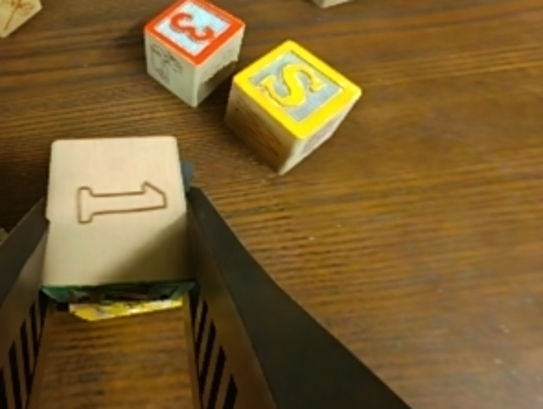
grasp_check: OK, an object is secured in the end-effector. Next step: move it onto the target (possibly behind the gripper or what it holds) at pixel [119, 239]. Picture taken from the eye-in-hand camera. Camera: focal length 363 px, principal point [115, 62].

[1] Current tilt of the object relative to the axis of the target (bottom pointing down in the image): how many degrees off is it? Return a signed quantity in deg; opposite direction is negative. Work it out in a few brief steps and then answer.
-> Bottom at [117, 237]
20 mm back along its center line: [116, 215]
If it were straight, that would be at [107, 215]
The difference has a component of 0.1 px up in the image
At about 4.54 px/mm, that's 0.1 / 4.54 = 0.0 mm
Its rear end leans asin(0.0 / 20) = 0° that way
Final answer: 0
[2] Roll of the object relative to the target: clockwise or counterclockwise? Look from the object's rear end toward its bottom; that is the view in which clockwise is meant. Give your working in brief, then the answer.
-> Across its bottom, its midline runs from [63, 239] to [171, 235]
Matched to the target, that would run from [63, 245] to [170, 229]
So it's rolled about 6° clockwise
Final answer: clockwise
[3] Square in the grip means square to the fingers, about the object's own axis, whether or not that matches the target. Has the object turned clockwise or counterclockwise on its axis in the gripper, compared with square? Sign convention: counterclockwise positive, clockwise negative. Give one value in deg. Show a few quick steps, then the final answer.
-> Across its bottom, its midline runs from [63, 239] to [171, 235]
Square in the fingers, that would run from [63, 238] to [171, 237]
So it's rolled about 2° counterclockwise
Final answer: 2
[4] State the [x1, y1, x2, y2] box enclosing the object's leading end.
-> [60, 181, 179, 305]
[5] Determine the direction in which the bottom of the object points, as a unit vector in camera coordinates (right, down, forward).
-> [0.01, 0.63, 0.78]
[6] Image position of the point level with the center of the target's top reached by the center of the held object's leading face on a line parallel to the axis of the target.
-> [118, 240]
